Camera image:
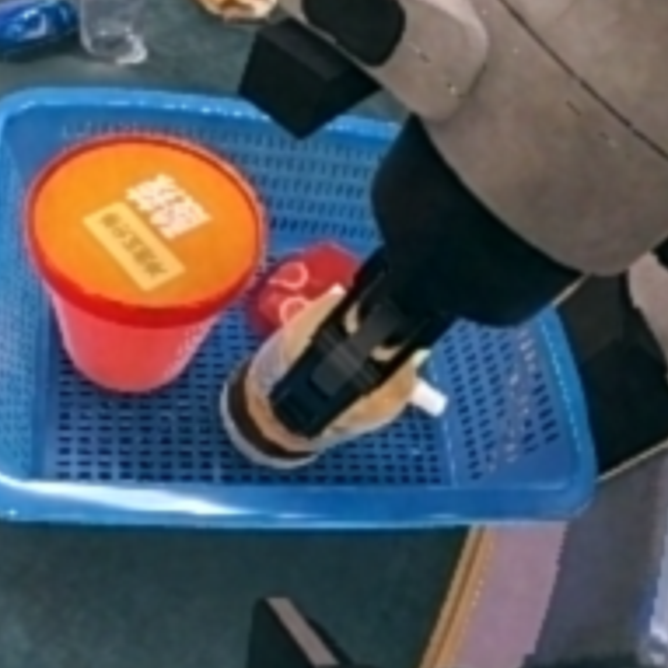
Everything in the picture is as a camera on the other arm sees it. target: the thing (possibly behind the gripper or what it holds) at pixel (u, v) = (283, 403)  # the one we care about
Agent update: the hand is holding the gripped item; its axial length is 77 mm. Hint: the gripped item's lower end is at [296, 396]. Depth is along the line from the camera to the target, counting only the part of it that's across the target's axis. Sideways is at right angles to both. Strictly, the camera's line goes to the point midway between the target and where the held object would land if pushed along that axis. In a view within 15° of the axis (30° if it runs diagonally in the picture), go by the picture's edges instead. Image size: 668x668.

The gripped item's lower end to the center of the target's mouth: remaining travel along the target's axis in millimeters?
Can't tell exactly at this size: about 0 to 22 mm. A closer look would help.

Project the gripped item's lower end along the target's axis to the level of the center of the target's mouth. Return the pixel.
[288, 406]

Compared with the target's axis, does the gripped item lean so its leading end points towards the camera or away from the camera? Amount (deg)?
Away, 2 deg

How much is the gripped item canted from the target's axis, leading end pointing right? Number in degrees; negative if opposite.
-11
